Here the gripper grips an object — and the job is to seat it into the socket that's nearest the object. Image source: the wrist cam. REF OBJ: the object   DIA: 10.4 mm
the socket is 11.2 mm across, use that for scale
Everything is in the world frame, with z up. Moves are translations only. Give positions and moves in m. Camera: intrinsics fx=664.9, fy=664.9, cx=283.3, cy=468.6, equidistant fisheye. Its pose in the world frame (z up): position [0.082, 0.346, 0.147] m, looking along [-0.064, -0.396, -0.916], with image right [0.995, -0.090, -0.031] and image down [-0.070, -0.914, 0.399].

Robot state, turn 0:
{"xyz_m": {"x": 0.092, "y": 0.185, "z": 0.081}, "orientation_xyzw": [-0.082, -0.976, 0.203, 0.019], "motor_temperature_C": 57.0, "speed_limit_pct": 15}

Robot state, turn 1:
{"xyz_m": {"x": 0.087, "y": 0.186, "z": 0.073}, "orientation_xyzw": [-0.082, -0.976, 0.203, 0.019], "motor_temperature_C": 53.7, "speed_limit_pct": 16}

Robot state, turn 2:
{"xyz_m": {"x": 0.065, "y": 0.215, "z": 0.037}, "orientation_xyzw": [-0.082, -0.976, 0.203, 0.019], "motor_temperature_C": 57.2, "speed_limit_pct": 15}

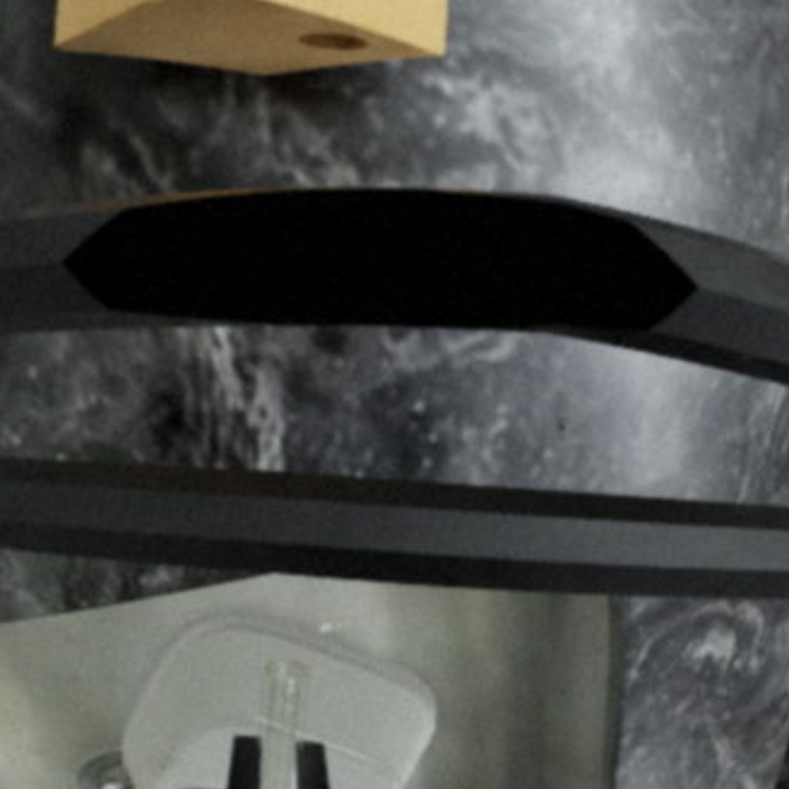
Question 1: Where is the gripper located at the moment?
{"x": 0.065, "y": 0.215, "z": 0.037}
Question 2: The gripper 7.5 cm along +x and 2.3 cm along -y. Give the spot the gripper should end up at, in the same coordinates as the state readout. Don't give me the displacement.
{"x": 0.140, "y": 0.192, "z": 0.037}
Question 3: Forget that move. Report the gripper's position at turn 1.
{"x": 0.087, "y": 0.186, "z": 0.073}
